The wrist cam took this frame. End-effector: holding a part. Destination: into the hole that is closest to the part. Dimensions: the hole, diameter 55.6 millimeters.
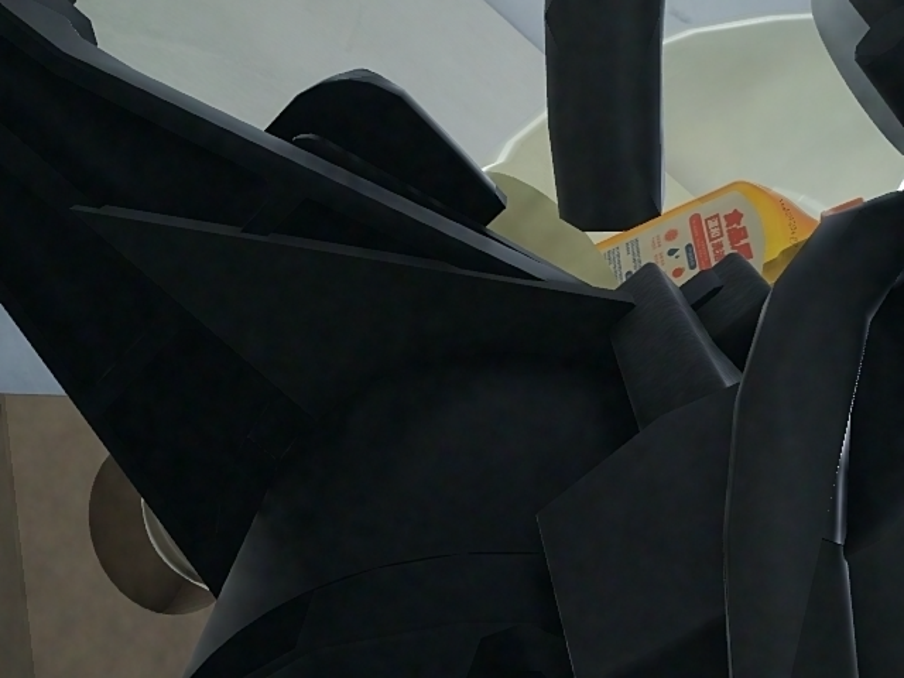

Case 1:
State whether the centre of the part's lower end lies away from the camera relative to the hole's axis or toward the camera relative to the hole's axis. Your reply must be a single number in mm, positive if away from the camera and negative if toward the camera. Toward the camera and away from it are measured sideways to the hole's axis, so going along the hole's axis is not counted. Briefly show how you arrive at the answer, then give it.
Leading end at x=216, y=510, hole at x=174, y=518
Gap along the axis ≈ 13.7 mm
Pushed straight in, it lands at x=187, y=521
Its miss has a component of 10.8 px away from the camera
Scale that way ≈ 2.77 px/mm
Offset = 10.8 / 2.77 = 3.9 mm
Answer: +3.9

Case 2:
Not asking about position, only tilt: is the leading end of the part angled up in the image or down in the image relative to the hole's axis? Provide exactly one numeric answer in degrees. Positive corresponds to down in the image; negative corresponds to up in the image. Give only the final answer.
+7

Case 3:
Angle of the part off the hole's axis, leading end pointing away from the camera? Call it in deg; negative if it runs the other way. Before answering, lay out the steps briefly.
If it were straight, the part would be seen about 41° from end-on
It's seen about 31° from end-on
Its rear end leans 41 - 31 = 10° toward the camera, so its leading end points away from the camera
Answer: +10

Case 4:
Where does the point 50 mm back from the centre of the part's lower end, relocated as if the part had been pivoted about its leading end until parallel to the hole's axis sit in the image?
x=337, y=464

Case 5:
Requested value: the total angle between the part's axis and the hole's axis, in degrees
12°
